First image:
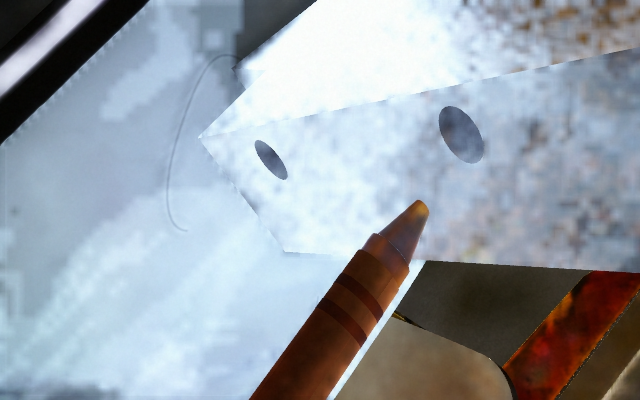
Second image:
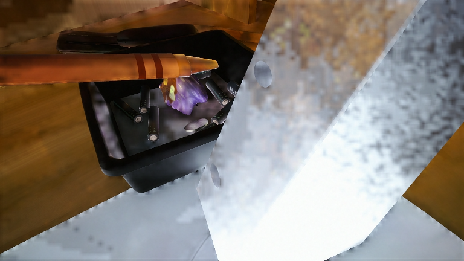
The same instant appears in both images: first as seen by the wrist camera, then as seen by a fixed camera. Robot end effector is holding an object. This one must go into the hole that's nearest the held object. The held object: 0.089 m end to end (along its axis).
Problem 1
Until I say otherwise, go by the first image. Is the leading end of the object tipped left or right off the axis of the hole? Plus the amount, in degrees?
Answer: Right, 4 degrees
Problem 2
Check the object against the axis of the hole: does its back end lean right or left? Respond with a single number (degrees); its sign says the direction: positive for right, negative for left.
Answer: -4
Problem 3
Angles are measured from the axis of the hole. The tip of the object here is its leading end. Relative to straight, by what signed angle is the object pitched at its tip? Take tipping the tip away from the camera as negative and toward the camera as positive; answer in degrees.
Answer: +11°
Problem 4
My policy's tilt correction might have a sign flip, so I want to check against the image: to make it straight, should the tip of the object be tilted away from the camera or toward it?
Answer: The tip should be tilted away from the camera.
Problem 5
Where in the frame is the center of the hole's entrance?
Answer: (461, 135)
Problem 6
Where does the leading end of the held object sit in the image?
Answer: (423, 206)
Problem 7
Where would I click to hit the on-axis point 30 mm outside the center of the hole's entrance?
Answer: (395, 247)
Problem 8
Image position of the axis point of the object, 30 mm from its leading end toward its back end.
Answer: (324, 348)
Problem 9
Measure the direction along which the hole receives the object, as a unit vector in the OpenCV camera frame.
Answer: [0.50, -0.68, 0.54]
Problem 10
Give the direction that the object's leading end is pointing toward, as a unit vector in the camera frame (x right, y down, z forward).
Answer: [0.58, -0.73, 0.36]
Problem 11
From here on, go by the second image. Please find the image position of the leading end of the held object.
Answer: (216, 64)
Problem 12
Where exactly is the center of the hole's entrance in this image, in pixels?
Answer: (262, 73)
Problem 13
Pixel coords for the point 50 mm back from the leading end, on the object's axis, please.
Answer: (37, 68)
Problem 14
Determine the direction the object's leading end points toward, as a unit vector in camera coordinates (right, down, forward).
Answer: [0.89, -0.14, 0.43]
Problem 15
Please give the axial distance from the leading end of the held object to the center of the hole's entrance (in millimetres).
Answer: 20 mm
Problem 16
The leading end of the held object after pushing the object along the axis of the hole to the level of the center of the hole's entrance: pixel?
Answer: (263, 73)
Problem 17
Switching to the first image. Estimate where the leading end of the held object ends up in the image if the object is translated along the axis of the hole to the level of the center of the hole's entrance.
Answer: (463, 137)
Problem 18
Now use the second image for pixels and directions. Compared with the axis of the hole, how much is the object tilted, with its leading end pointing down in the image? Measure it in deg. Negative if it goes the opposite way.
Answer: -11
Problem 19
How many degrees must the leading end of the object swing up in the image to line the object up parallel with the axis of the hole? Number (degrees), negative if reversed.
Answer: -11
